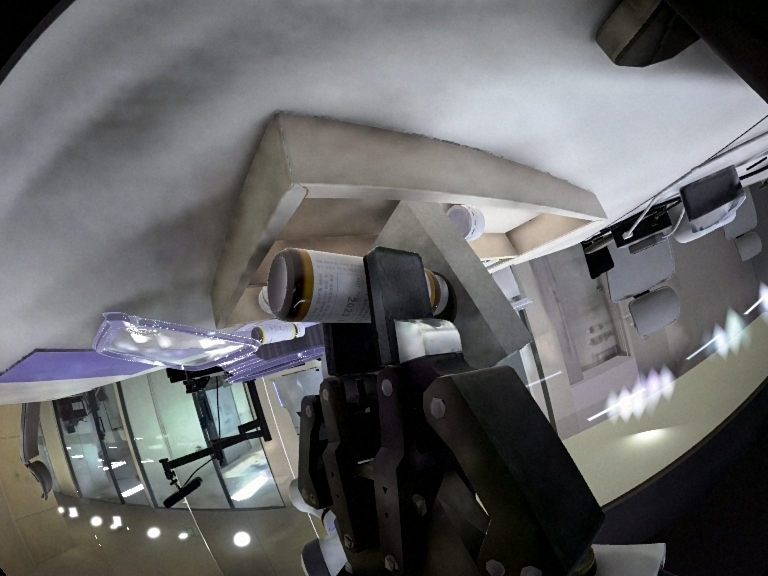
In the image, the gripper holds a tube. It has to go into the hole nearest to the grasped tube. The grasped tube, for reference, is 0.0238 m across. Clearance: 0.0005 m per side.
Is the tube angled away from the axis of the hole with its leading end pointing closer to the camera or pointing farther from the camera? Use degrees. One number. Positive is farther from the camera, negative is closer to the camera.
2.2
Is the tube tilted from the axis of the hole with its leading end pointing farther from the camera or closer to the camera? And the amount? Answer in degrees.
2.2 deg farther
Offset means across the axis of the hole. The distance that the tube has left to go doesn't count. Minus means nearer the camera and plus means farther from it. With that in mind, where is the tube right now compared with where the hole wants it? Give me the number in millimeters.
-6.1 mm
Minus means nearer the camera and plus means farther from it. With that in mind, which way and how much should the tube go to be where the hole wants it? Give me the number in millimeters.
+6.1 mm
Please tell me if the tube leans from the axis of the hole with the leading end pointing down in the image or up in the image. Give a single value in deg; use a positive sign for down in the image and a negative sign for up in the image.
10.6
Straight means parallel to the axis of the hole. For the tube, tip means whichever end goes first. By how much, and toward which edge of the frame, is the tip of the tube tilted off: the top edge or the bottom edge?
10.6° toward the bottom edge
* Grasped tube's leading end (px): x=432, y=294
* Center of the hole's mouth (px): x=433, y=302
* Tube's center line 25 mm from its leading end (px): x=389, y=292
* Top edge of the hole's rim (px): x=427, y=276
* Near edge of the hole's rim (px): x=452, y=297
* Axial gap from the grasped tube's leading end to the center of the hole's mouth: 5.4 mm
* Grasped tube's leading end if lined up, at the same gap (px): x=425, y=304
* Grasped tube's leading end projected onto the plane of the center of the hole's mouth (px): x=440, y=293
